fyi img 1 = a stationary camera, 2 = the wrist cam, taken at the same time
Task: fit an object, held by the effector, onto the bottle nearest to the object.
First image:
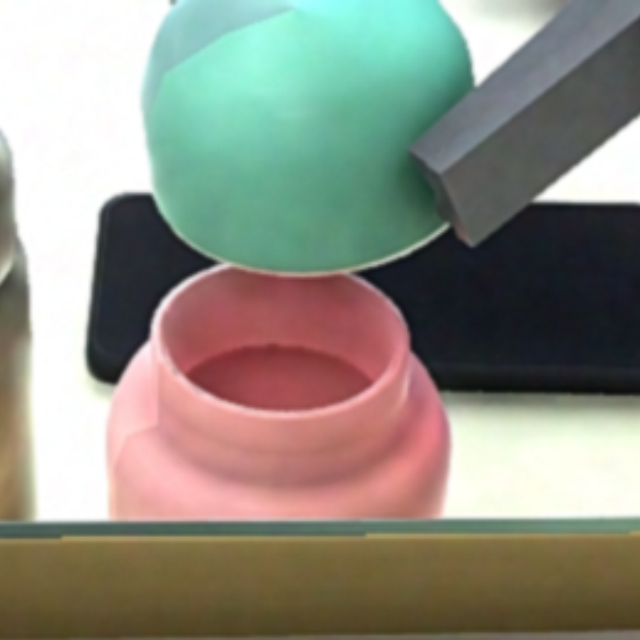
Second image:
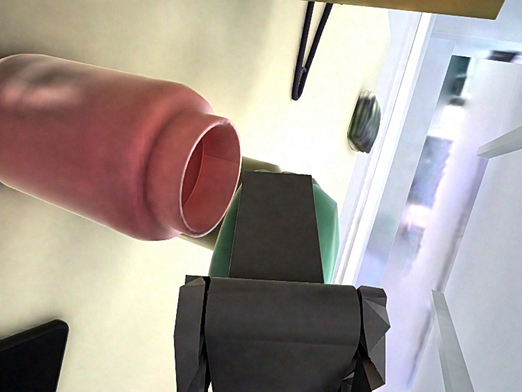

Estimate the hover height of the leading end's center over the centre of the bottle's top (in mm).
24.5 mm
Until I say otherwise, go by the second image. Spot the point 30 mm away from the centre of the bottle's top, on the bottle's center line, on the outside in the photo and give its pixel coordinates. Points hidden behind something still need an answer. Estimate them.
(271, 197)
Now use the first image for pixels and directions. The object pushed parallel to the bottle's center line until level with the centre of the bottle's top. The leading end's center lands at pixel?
(315, 265)
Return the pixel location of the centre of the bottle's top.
(279, 336)
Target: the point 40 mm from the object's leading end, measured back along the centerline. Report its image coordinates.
(295, 12)
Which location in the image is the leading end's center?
(317, 171)
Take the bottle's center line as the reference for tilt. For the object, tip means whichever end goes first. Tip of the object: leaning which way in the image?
Right
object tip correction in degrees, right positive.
-8
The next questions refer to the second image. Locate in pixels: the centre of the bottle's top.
(213, 179)
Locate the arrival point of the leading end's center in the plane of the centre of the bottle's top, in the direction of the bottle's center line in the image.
(191, 233)
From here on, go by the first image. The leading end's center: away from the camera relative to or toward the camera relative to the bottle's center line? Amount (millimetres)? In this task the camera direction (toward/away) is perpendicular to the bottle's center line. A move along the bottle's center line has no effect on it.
away, 25.9 mm
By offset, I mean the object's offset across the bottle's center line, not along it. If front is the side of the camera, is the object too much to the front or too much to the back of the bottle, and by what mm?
Too much to the back, 25.9 mm.
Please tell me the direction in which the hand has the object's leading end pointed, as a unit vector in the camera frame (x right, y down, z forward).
[0.10, 0.71, 0.69]
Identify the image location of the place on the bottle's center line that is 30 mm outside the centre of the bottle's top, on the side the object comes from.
(281, 220)
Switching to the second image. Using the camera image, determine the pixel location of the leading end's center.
(239, 251)
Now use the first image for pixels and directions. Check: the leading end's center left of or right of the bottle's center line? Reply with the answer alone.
right
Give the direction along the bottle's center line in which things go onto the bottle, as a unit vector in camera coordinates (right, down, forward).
[-0.03, 0.74, 0.67]
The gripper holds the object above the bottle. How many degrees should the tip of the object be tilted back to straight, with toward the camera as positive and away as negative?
+2°
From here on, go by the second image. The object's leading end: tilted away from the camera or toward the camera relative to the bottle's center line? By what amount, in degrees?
toward, 7°
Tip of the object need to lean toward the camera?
No
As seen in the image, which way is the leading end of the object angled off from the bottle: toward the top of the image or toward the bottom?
bottom
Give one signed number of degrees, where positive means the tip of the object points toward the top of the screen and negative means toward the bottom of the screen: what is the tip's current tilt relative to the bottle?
-3
